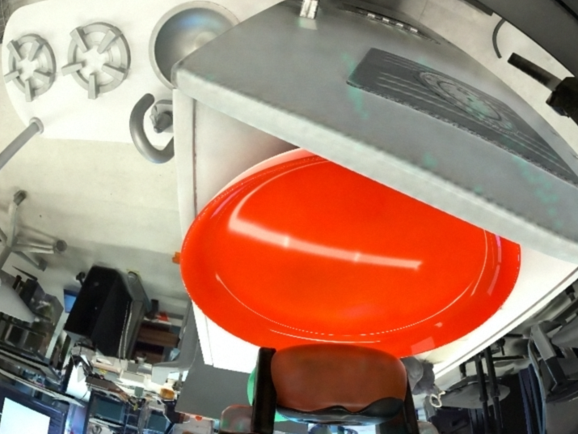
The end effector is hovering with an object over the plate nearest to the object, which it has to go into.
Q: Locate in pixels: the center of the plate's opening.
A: [351, 301]
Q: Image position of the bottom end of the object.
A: [336, 359]
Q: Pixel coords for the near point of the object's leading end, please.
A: [334, 340]
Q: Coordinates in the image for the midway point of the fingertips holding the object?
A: [331, 362]
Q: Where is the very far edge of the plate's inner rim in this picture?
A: [348, 361]
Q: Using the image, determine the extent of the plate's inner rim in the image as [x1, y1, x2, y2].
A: [184, 158, 516, 361]
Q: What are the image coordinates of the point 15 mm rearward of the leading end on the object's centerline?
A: [334, 393]
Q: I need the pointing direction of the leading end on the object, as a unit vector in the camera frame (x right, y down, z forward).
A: [0.08, -0.88, 0.47]
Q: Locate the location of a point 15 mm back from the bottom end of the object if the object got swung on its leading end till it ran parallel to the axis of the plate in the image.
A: [335, 392]
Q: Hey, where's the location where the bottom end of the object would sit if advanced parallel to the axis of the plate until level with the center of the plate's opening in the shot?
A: [337, 285]
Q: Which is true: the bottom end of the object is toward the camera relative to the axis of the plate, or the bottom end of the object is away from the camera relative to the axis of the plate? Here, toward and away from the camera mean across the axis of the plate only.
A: Toward
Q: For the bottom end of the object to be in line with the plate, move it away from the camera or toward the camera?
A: Away
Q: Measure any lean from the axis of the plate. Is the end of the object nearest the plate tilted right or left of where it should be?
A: right
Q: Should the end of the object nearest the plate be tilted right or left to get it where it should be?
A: left
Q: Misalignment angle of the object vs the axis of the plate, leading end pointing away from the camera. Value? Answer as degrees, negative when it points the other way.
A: -7.6
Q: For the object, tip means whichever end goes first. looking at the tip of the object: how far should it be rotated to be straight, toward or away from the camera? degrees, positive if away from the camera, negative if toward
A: +7.6°
